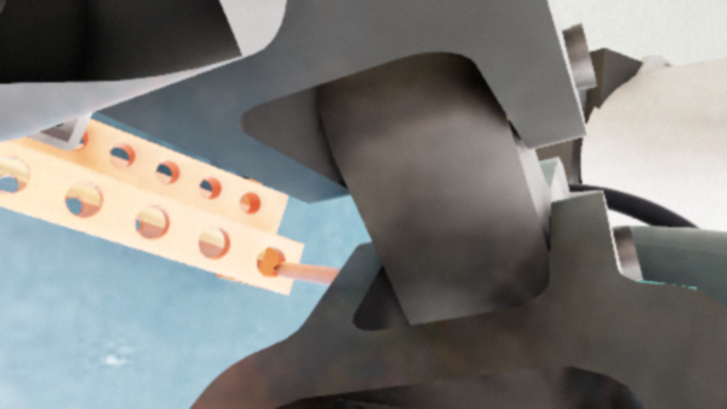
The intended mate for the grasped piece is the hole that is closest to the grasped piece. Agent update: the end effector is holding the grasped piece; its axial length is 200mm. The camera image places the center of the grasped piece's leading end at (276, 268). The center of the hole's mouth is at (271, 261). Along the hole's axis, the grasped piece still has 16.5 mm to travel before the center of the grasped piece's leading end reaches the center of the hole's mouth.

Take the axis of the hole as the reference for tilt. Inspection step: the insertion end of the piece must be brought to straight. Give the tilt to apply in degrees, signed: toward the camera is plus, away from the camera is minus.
4°
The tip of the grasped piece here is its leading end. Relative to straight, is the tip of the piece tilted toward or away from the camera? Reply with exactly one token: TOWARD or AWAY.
AWAY
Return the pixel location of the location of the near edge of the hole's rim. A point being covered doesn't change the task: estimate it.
(257, 259)
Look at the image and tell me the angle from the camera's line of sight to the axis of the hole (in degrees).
21°
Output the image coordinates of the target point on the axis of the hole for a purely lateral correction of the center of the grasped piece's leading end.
(286, 264)
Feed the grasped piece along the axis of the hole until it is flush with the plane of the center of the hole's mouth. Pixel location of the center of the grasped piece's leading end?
(261, 265)
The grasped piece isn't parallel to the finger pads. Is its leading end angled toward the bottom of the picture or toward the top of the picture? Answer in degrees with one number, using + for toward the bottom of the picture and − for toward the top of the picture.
+2
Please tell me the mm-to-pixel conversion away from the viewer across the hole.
2.3
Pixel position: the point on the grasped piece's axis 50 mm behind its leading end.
(325, 275)
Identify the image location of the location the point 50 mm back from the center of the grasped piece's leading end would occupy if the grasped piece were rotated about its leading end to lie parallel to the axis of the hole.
(333, 278)
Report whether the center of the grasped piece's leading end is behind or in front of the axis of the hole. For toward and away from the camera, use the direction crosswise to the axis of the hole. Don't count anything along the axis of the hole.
in front
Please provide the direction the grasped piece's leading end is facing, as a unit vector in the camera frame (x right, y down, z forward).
[-0.43, 0.04, 0.90]
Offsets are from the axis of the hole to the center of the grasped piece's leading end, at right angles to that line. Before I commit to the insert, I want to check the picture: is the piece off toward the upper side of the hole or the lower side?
It's off toward the lower side in the picture.
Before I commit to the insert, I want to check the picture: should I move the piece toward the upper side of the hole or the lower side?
Move it toward the upper side in the picture.
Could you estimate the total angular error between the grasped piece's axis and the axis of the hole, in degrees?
4°
